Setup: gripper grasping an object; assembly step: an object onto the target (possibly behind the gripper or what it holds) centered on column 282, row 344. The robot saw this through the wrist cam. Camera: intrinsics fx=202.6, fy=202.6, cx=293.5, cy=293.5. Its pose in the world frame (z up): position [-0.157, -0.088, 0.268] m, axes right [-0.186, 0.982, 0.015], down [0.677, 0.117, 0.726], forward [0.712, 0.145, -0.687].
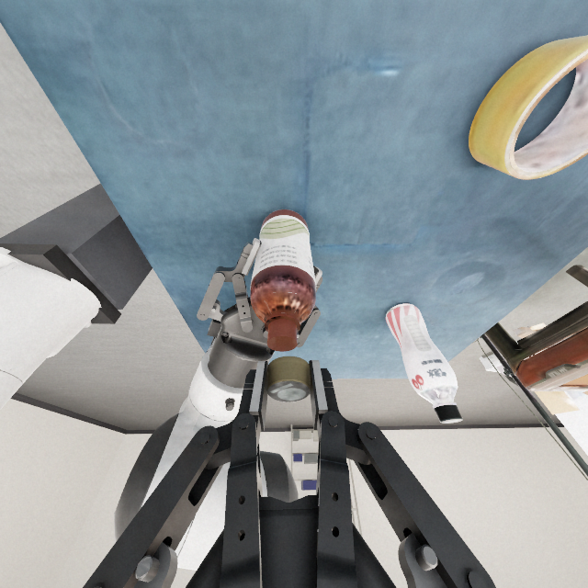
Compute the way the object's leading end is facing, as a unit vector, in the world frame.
[0.14, 0.02, -0.99]
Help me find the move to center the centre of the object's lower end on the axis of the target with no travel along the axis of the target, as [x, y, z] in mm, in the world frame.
[6.4, -4.5, 0.0]
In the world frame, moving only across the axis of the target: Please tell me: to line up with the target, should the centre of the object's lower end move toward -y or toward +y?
-y
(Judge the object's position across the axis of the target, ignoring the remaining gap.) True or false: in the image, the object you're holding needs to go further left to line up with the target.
True
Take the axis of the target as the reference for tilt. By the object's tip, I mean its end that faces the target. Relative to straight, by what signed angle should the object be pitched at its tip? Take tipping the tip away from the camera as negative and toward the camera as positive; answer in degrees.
+8°
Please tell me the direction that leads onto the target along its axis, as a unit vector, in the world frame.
[0.00, 0.00, -1.00]
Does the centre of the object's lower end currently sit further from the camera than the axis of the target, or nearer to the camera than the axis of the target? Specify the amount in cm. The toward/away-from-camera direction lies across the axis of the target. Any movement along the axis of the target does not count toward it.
Nearer, 0.6 cm
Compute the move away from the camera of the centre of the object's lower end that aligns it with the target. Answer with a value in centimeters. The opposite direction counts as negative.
0.6
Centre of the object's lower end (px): x=288, y=368
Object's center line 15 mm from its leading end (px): x=288, y=388
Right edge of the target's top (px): x=297, y=344
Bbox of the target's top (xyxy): [267, 336, 297, 351]
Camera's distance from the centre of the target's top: 17.2 cm
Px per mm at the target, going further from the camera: 0.6
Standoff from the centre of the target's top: 2.3 cm
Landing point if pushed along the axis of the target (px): x=288, y=340
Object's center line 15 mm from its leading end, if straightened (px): x=288, y=390
